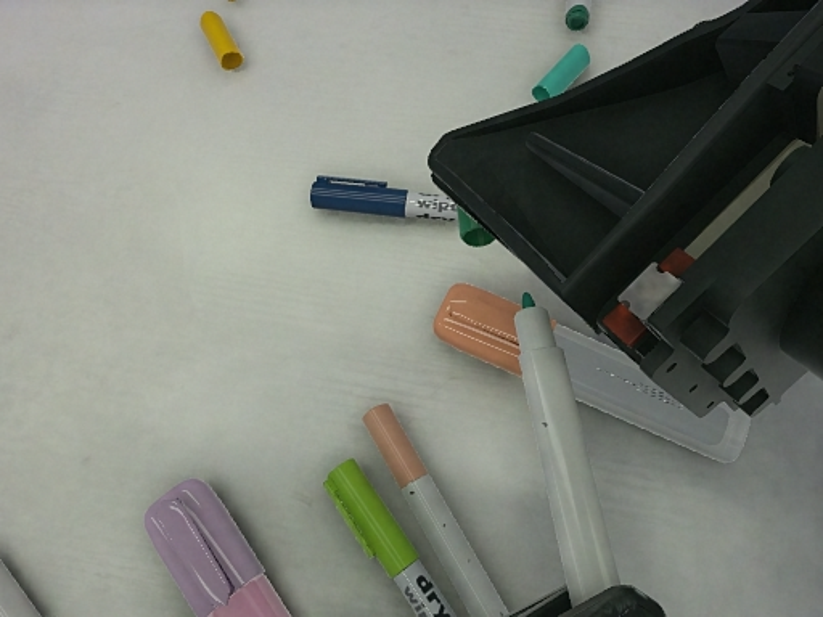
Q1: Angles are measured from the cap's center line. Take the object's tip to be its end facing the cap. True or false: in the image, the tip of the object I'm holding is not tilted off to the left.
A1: False

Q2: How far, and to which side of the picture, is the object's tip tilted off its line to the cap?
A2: 4° to the left

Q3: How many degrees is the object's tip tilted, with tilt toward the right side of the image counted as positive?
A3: -4°

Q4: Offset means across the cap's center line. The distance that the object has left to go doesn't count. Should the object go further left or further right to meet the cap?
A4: left

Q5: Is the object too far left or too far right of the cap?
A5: right

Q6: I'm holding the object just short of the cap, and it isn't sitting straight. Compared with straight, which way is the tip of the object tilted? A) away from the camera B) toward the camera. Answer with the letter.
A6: B

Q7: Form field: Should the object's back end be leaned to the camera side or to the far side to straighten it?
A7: The back end should be leaned 2° to the camera side.
